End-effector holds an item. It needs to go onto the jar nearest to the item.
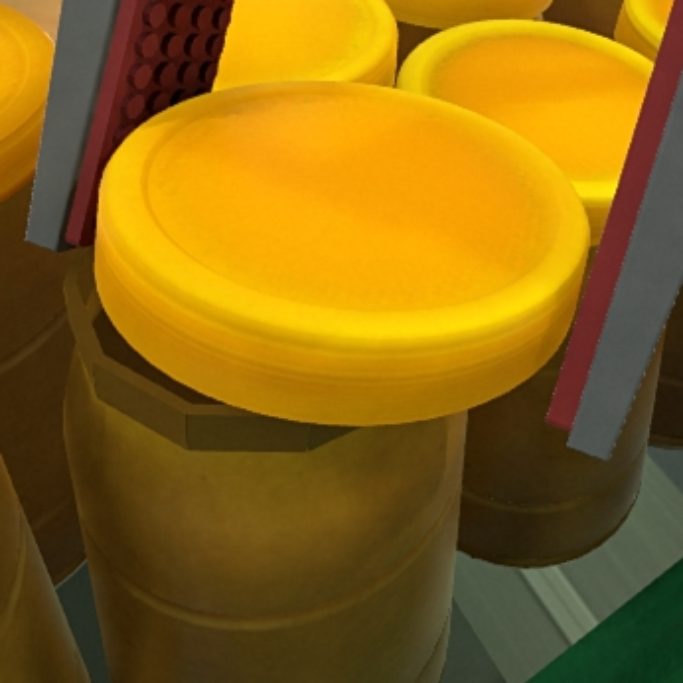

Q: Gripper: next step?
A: Tilt the item's rear end 3° to the left and 9° toward the viewer, pivoting on its bottom. Move the item 9.6 mm to the left and 8.0 mm away from the viewer. Then guide it straight on.
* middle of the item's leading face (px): (351, 248)
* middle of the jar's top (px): (276, 255)
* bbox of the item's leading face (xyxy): [95, 136, 575, 425]
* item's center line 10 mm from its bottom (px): (362, 181)
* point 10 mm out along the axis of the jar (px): (278, 201)
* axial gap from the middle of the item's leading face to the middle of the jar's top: 9.6 mm
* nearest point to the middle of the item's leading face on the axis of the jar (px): (278, 203)
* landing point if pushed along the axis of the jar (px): (346, 300)
